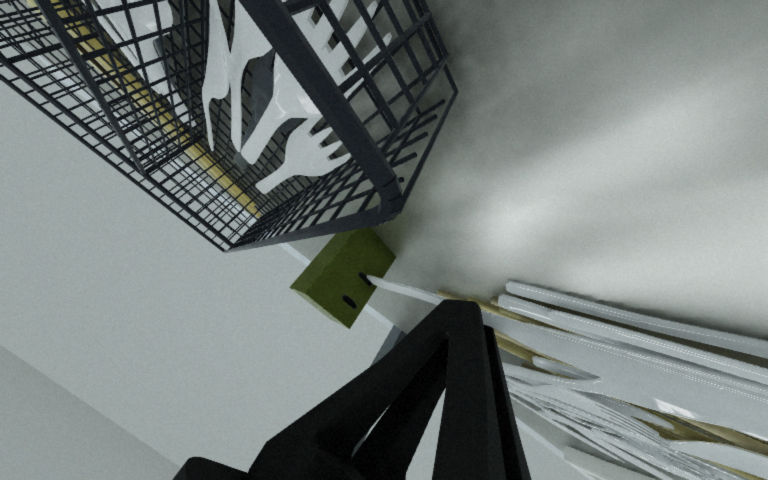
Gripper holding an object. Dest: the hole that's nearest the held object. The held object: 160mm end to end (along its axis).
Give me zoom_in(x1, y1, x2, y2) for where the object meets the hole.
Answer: zoom_in(330, 220, 430, 320)
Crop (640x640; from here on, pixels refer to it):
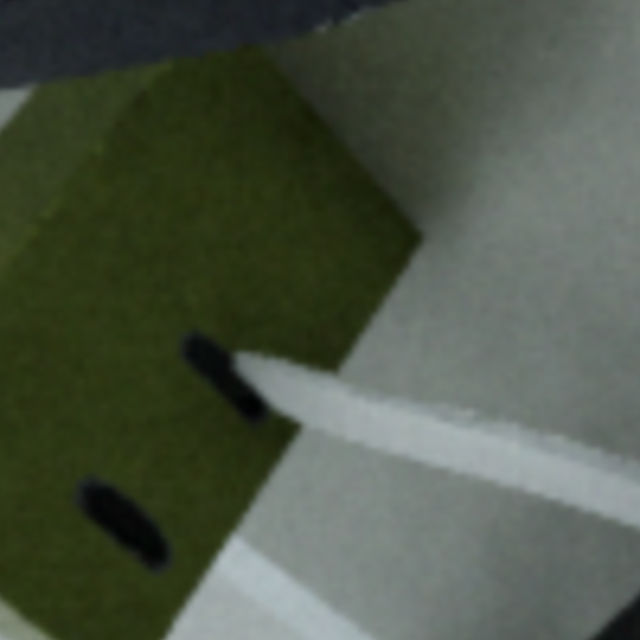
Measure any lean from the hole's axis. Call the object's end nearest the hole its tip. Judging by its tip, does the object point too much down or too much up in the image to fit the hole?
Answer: up
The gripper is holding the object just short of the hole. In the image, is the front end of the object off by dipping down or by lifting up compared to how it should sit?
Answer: up
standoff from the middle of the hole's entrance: 6.0 mm
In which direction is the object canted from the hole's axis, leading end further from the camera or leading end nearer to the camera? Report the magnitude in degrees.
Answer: further, 3°
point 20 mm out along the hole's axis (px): (342, 393)
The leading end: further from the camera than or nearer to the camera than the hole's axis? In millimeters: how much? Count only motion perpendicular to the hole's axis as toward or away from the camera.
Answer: nearer, 0.4 mm
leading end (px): (257, 381)
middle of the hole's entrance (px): (228, 376)
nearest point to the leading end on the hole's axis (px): (260, 381)
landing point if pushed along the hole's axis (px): (225, 376)
